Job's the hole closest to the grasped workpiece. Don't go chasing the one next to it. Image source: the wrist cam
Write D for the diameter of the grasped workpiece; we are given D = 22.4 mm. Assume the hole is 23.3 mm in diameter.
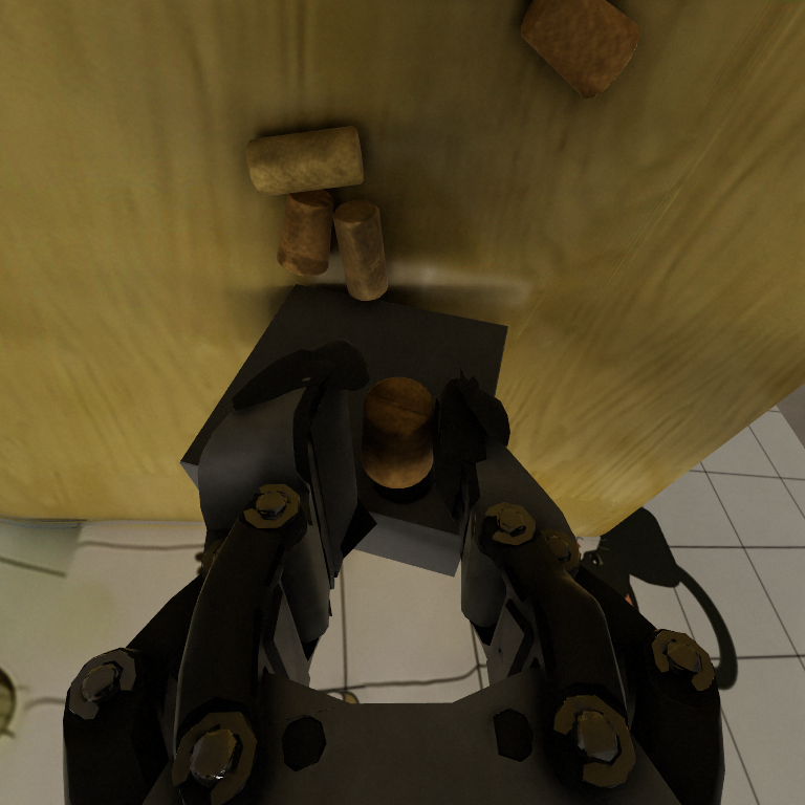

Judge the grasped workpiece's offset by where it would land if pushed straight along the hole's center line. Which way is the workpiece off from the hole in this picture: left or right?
left
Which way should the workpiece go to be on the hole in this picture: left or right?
right
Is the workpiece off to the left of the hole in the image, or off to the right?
It's off to the left.
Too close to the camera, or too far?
Too close.
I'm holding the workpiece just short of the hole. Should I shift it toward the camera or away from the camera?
I should shift it away from the camera.
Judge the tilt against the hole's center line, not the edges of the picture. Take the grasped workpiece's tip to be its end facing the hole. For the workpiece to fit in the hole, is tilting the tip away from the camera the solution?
No
